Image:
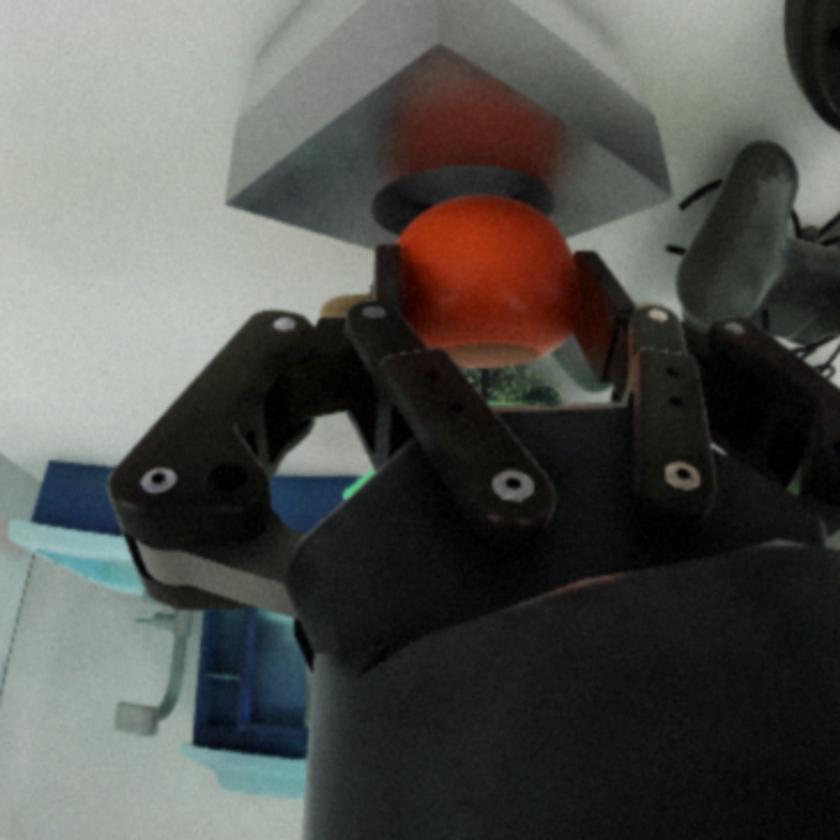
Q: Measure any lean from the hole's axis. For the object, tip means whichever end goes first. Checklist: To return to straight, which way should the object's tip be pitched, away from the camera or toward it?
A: The tip should be pitched 1.6° toward the camera.
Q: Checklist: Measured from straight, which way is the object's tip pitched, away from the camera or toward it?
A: The tip is pitched 1.6° away from the camera.
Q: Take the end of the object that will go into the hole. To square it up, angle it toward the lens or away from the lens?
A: Toward the lens
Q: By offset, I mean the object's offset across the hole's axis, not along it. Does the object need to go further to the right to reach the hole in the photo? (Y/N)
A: N
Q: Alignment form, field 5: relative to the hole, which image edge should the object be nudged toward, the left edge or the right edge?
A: Left edge
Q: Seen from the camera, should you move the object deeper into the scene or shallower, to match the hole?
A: Shallower
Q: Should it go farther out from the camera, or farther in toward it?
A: Farther in toward the camera, 4.0 mm.
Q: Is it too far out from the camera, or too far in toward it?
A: Too far out from the camera, 4.0 mm.
